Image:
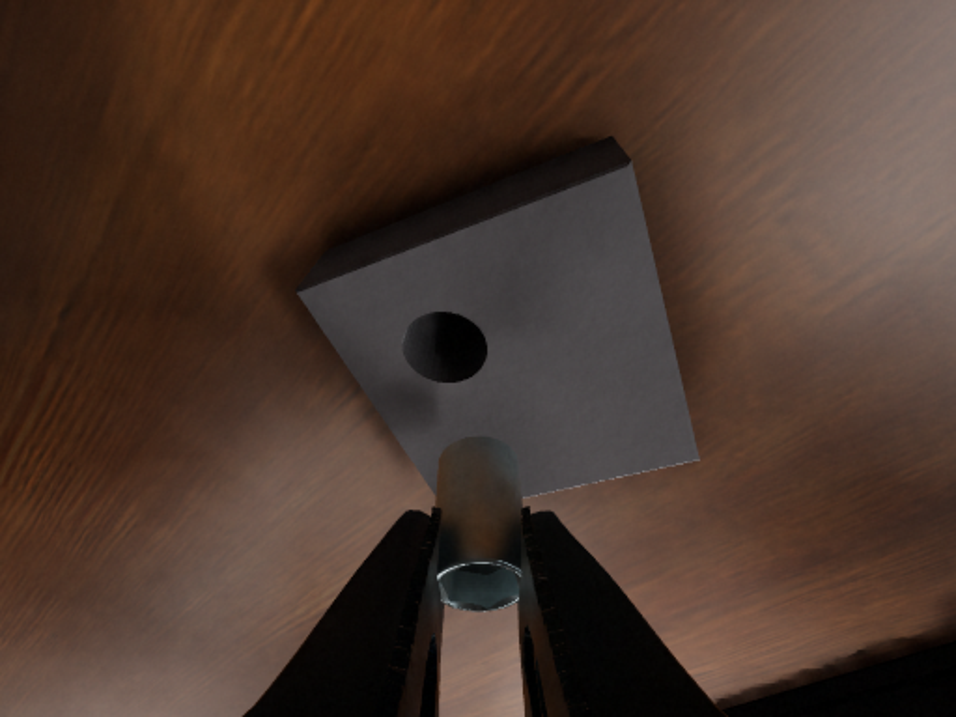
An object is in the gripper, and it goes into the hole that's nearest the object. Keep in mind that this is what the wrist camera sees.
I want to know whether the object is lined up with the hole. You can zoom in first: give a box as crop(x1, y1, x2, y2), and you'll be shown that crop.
crop(190, 230, 640, 680)
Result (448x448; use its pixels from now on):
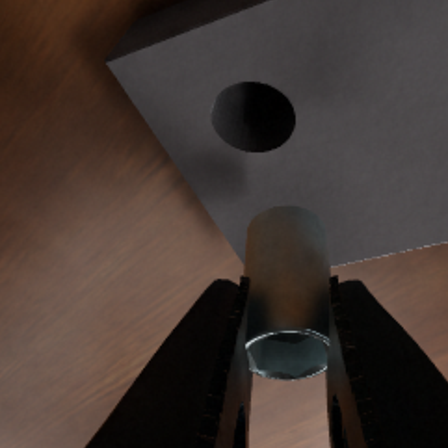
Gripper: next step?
Tilt the object's back end 4 deg left, pivoting on its leading end. Shift the object 7.9 mm left and 9.1 mm toward the camera. Then push it straight in.
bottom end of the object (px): (286, 231)
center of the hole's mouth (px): (253, 118)
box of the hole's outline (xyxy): [210, 81, 295, 152]
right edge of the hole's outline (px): (295, 124)
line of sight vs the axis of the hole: 35 deg
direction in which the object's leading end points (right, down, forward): [-0.01, -0.59, 0.81]
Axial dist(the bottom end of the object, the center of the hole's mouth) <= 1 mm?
no
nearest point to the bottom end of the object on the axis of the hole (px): (240, 181)
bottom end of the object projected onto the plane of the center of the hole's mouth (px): (291, 165)
